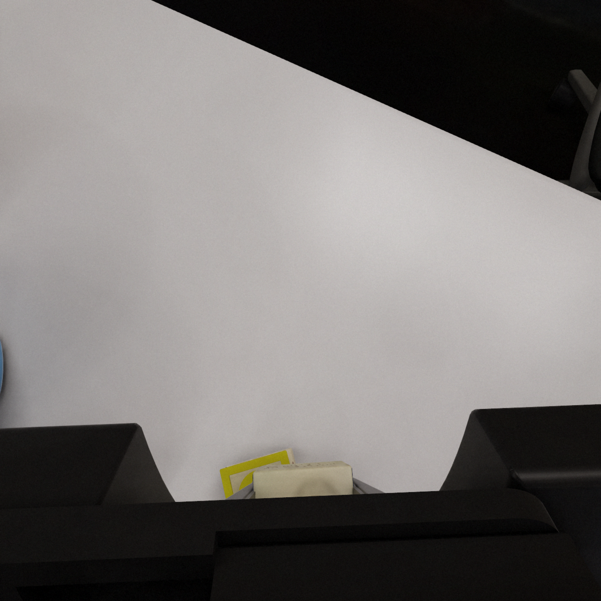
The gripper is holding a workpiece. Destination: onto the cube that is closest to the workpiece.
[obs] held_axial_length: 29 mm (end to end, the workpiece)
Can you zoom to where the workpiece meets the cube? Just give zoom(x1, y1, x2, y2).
zoom(120, 291, 430, 601)
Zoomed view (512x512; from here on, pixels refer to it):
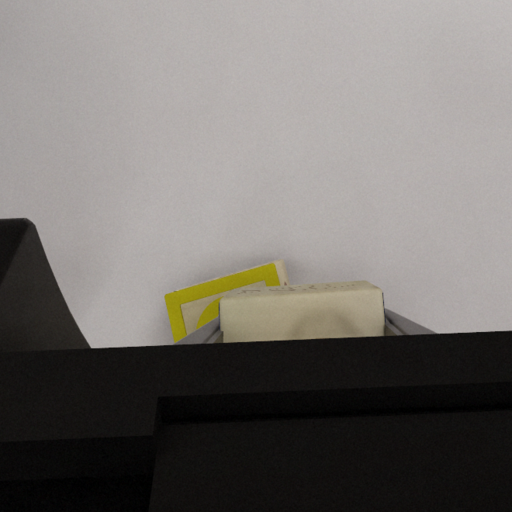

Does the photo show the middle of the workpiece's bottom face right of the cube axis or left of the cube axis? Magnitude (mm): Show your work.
Leading end at (304, 358), cube at (233, 338)
Gap along the axis ≈ 33.7 mm
Pushed straight on, it lands at (311, 336)
Its miss has a component of 78.7 px right
Scale that way ≈ 4.01 px/mm
Offset = 78.7 / 4.01 = 19.6 mm
Final answer: 19.6 mm right

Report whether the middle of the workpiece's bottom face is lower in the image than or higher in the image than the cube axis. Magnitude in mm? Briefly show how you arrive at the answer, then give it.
Leading end at (304, 358), cube at (233, 338)
Gap along the axis ≈ 33.7 mm
Pushed straight on, it lands at (311, 336)
Its miss has a component of 2.5 px up in the image
Scale that way ≈ 4.32 px/mm
Offset = 2.5 / 4.32 = 0.6 mm
Final answer: 0.6 mm higher

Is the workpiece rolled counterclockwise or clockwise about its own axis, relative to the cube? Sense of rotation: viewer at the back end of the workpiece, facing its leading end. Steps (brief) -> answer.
Across its leading end, its midline runs from (233, 363) to (374, 353)
Matched to the cube, that would run from (236, 379) to (371, 338)
So it's rolled about 12° clockwise
Final answer: clockwise
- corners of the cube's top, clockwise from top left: (163, 294), (274, 261), (305, 383), (189, 417)
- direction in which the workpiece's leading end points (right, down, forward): [0.00, 0.28, 0.96]
